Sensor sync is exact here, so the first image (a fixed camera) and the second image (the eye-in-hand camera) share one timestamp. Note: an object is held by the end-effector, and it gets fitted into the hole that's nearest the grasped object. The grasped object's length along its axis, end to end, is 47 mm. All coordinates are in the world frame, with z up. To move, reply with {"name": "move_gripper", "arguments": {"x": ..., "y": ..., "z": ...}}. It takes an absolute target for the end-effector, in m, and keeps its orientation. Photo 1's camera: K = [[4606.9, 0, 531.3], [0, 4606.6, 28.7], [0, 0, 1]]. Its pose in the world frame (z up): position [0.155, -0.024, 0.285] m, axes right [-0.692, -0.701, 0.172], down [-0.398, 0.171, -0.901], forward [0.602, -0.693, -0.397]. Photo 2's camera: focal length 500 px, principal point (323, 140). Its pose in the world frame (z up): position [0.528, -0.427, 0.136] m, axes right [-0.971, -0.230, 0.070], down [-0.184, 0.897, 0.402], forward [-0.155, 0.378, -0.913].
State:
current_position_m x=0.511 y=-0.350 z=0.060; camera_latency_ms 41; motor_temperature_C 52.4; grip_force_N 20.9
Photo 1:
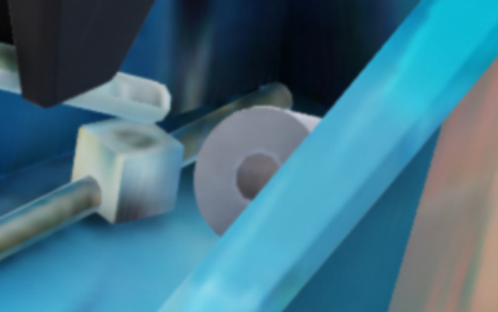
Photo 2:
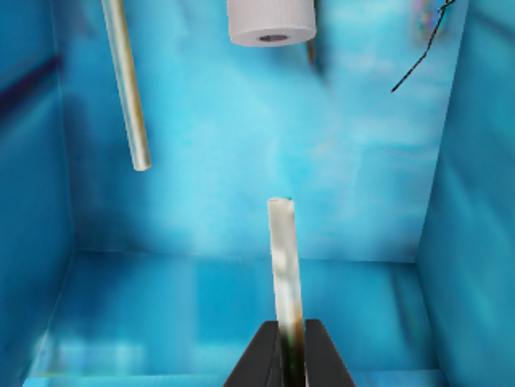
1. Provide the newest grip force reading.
20.9 N
